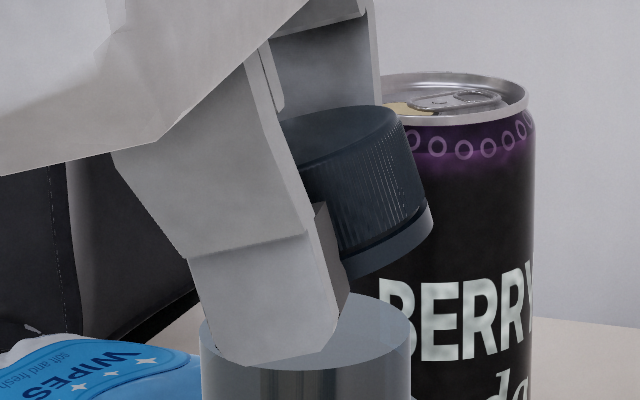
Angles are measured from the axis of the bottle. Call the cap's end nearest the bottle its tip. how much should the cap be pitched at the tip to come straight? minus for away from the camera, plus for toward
-3°
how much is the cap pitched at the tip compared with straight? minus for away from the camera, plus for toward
+3°
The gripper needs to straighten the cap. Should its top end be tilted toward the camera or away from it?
toward
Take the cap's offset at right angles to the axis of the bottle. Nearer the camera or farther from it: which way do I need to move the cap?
Nearer the camera.
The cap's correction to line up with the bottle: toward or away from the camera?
Toward
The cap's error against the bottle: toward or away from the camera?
Away
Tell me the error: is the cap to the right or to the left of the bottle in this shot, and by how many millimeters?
To the right, 2.1 millimeters
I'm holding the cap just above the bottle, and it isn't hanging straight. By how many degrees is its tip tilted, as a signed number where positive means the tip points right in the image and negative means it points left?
15°
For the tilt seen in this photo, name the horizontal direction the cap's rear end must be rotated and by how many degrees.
Right, 15°
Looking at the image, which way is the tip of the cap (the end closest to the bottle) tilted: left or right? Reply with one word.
right
